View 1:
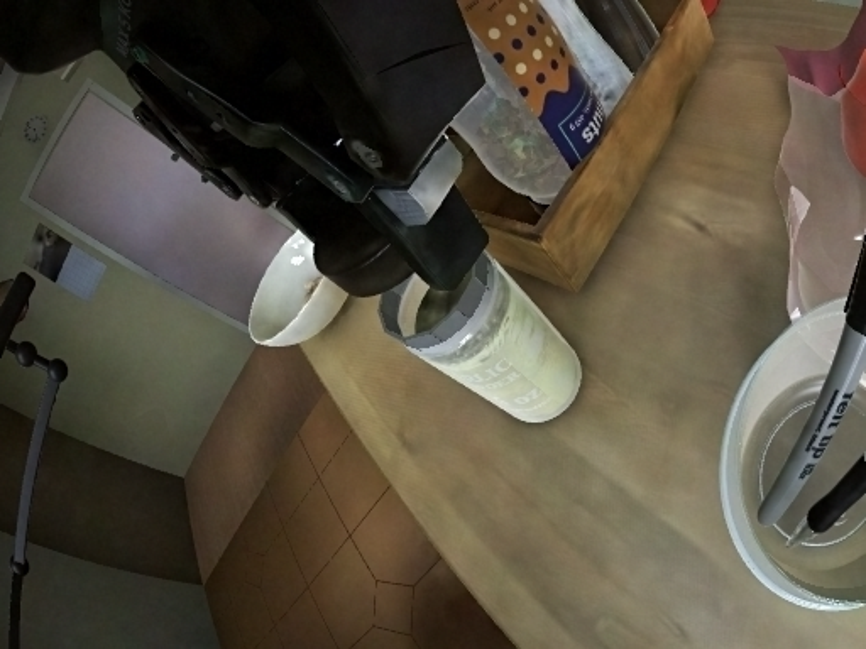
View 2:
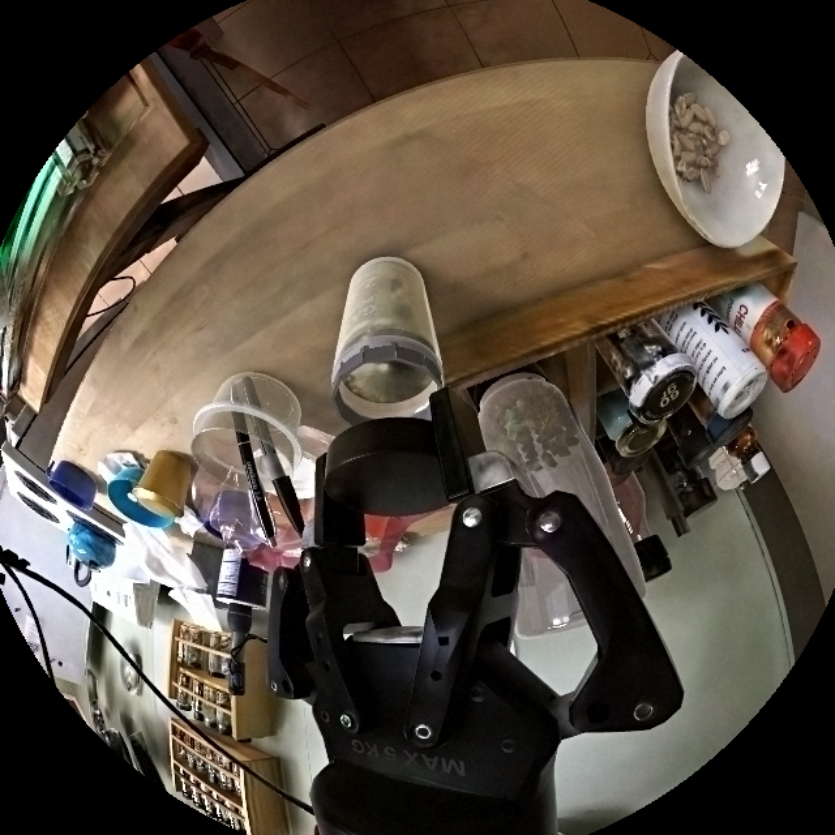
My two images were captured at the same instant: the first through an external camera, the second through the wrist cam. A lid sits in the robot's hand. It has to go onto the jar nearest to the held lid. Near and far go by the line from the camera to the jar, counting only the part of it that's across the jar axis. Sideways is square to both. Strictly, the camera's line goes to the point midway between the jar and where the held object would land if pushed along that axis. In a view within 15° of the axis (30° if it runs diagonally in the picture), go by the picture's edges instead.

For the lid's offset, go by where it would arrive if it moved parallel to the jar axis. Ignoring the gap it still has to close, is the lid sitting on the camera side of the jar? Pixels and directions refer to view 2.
No

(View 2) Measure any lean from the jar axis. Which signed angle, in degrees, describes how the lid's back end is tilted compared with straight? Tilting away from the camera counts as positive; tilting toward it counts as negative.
+3.0°

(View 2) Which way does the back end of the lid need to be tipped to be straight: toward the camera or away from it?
The back end needs to be tipped toward the camera.

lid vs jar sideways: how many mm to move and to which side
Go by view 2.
2.4 mm, left

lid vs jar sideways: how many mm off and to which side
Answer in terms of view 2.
2.4 mm, right
